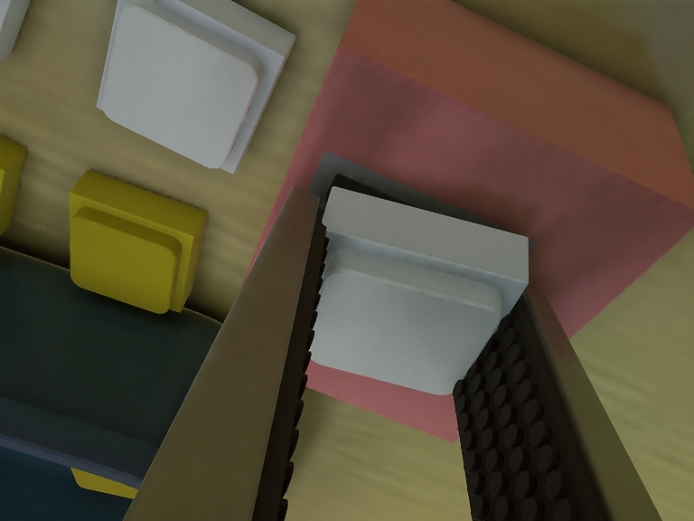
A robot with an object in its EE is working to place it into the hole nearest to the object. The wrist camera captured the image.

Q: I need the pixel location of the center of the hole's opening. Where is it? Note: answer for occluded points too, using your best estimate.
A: [386, 271]
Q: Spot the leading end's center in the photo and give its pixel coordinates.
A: [406, 273]
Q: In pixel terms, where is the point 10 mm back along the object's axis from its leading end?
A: [398, 319]
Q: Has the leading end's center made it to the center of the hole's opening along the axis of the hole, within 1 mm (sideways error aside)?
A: No
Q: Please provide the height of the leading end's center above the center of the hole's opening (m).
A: 0.005 m
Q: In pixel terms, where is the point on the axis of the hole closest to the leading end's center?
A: [383, 289]
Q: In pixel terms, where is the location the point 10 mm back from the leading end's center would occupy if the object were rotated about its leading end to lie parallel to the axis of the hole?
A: [399, 316]
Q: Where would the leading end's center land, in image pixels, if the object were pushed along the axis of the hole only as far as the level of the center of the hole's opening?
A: [409, 255]
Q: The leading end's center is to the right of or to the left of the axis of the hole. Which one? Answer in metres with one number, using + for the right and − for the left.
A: 0.003
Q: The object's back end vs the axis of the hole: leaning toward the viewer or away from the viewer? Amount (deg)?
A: Away, 4.4°
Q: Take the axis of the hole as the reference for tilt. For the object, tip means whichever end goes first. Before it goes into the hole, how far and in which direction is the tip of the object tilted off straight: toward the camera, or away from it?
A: 4.4° toward the camera
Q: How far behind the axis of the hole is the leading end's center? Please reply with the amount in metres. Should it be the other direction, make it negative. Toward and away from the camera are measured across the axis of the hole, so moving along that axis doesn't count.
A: -0.005
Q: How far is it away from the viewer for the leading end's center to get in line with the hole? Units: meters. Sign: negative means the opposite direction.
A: 0.005
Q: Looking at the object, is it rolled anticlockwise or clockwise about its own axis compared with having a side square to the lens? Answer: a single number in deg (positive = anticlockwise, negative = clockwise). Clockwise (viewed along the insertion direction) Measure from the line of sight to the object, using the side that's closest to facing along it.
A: -8.2
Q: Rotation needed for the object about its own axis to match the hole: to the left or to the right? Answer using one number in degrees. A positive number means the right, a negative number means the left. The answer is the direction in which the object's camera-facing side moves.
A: 10.4
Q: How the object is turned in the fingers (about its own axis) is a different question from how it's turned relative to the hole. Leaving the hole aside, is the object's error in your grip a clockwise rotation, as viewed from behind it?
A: No
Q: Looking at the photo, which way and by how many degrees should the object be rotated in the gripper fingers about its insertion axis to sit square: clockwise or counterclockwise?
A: clockwise, 11.8°
